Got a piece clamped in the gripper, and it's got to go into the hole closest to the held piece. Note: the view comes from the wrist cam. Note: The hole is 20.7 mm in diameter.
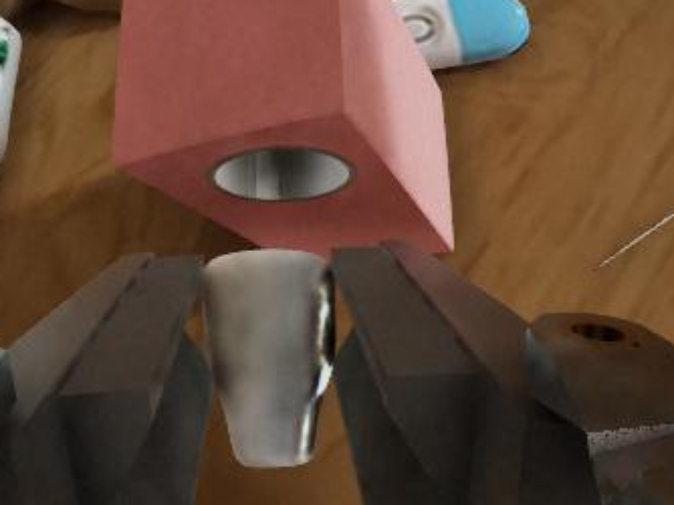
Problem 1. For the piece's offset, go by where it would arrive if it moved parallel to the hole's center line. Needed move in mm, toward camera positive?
-2.3 mm

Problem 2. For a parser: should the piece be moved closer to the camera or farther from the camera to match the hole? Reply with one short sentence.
It should be moved farther from the camera.

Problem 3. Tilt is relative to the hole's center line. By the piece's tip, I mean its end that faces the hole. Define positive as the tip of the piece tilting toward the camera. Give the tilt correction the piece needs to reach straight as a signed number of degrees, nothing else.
-2.5

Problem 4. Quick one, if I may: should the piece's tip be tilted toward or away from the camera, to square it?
Away

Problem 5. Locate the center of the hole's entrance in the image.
(282, 176)

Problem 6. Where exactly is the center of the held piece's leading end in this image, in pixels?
(267, 262)

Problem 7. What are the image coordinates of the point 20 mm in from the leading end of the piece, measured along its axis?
(269, 396)

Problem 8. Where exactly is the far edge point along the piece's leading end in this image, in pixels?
(268, 276)

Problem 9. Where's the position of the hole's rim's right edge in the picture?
(348, 176)

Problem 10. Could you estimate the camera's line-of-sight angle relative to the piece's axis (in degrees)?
76.4

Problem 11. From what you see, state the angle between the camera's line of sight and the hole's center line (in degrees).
67.2

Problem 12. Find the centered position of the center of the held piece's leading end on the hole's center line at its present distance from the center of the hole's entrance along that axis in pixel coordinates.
(284, 266)

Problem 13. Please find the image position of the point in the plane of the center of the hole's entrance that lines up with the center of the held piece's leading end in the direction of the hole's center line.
(265, 171)
